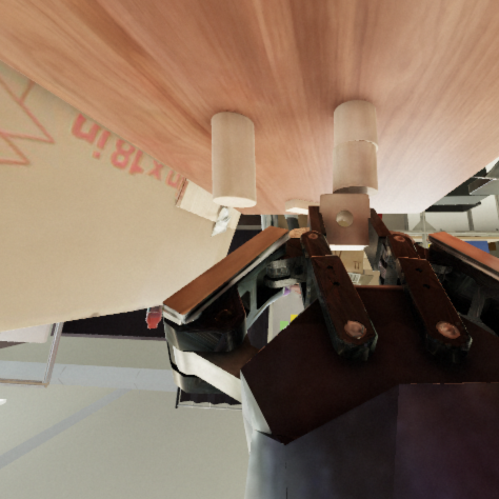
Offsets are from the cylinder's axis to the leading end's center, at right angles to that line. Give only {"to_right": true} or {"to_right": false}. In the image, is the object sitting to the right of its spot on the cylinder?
{"to_right": false}

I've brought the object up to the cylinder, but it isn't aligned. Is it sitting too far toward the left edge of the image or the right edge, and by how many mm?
The left edge, 7.9 mm
